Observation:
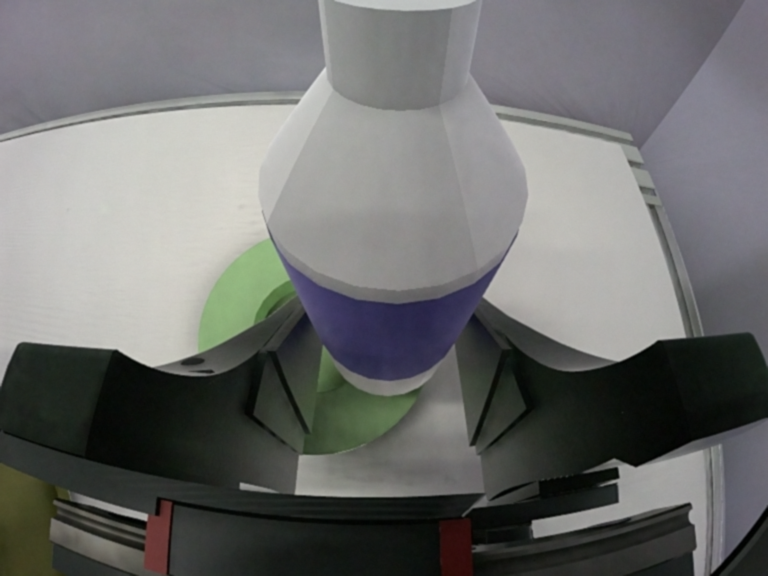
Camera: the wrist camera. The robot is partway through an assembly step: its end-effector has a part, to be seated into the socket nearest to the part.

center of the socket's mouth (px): (312, 330)
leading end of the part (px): (387, 337)
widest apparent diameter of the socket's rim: 123 px
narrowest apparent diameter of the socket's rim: 117 px
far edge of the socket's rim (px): (313, 274)
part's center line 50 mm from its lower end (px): (389, 288)
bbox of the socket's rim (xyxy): [252, 274, 375, 392]
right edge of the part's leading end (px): (445, 334)
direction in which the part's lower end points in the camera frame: [0.00, 0.41, 0.91]
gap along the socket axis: 6.1 mm
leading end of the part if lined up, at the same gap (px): (311, 326)
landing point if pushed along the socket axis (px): (386, 341)
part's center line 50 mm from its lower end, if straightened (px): (401, 289)
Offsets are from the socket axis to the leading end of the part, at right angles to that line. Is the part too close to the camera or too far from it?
Too close
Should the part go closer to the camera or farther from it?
Farther
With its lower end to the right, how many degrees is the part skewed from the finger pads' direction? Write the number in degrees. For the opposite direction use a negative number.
-1
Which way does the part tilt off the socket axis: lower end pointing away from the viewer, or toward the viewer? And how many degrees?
0°
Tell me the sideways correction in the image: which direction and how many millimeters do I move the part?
Left, 32.0 mm
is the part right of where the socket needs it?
yes
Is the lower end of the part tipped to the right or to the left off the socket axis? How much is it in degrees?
right, 4°
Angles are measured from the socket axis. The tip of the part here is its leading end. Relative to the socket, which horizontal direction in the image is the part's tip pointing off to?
Right
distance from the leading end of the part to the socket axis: 32.5 mm
